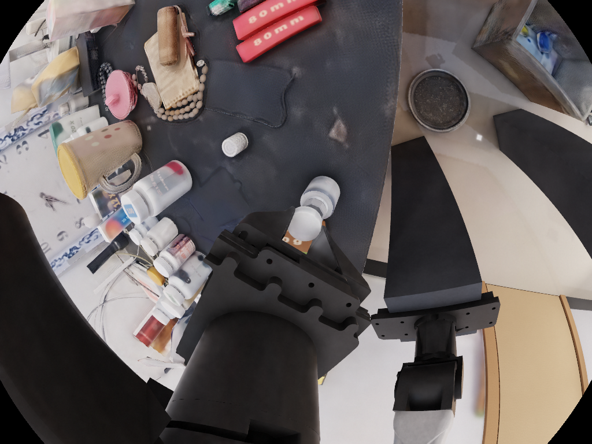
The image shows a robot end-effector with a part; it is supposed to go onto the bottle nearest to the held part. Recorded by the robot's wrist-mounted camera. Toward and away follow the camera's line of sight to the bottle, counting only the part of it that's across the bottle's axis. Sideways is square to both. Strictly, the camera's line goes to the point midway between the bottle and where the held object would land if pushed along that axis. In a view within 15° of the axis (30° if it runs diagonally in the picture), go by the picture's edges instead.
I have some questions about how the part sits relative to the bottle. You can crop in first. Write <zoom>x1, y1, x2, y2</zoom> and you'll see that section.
<zoom>240, 170, 340, 270</zoom>
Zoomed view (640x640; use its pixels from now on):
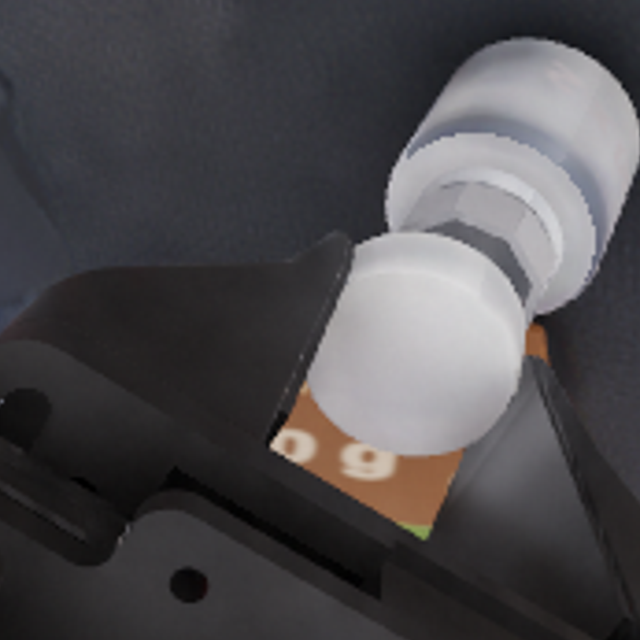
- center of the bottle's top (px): [463, 280]
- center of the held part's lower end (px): [420, 321]
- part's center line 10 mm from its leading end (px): [408, 363]
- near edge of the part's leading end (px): [464, 237]
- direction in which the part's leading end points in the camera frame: [0.18, -0.51, 0.84]
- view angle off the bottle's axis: 39 degrees
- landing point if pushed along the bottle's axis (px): [448, 271]
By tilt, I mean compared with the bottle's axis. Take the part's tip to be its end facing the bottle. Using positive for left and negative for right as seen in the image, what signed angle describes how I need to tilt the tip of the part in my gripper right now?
-7°
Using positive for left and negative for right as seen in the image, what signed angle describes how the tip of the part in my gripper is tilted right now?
7°
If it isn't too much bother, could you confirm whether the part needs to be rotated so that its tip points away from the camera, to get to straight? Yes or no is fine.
No
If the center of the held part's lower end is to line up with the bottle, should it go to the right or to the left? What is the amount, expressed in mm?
right, 2 mm
